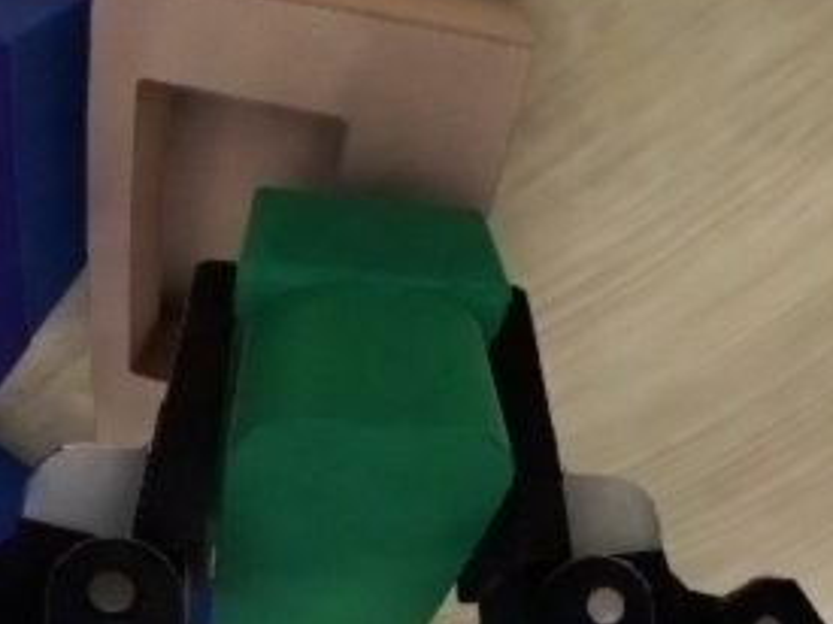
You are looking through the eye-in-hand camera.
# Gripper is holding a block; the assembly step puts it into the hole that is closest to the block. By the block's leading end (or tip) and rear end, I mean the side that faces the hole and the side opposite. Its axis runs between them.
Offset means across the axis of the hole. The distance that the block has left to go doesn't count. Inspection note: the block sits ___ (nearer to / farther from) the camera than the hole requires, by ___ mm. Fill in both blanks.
Farther from, 2 mm

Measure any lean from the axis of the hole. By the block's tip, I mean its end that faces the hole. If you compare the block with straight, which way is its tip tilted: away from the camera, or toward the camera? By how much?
Away from the camera, 2 degrees

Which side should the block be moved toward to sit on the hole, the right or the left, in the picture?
left

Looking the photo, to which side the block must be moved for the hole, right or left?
Left

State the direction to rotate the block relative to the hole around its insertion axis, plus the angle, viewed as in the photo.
clockwise, 2°

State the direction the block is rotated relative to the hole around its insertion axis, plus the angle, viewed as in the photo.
counterclockwise, 2°

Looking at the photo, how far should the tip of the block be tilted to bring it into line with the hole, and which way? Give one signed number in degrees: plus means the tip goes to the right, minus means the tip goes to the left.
7°

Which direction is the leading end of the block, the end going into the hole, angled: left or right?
left
